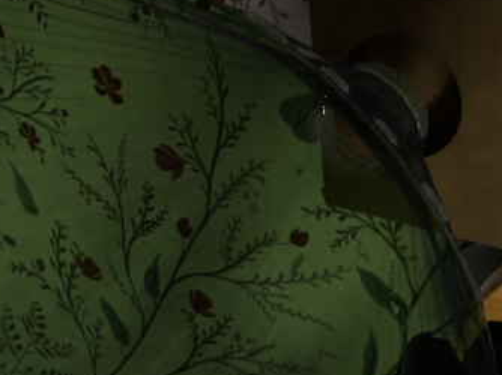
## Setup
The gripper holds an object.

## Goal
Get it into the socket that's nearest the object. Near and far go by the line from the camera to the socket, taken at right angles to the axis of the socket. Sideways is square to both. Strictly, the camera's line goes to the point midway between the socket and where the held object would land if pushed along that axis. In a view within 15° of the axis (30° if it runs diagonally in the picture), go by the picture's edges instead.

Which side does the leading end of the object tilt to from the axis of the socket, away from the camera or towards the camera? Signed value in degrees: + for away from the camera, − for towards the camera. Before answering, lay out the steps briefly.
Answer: Leading end at (374, 117)
50 mm back along its center line: (264, 214)
If it were straight, that would be at (244, 222)
The difference has a component of 18.9 px towards the camera
At about 3.65 px/mm, that's 18.9 / 3.65 = 5.2 mm
Its back end leans asin(5.2 / 50) = 6° that way, so its leading end points away from the camera
Answer: +6

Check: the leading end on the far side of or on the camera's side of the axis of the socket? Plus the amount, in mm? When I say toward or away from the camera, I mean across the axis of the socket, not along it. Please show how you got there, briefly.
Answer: Leading end at (374, 117), socket at (398, 98)
Gap along the axis ≈ 7.4 mm
Pushed straight in, it lands at (387, 106)
Its miss has a component of 13.4 px away from the camera
Scale that way ≈ 3.08 px/mm
Offset = 13.4 / 3.08 = 4.4 mm
Answer: 4.4 mm to the far side
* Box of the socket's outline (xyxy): [339, 32, 461, 159]
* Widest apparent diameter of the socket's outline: 135 px
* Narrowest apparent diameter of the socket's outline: 112 px
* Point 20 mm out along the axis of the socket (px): (360, 128)
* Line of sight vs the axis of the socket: 34 degrees
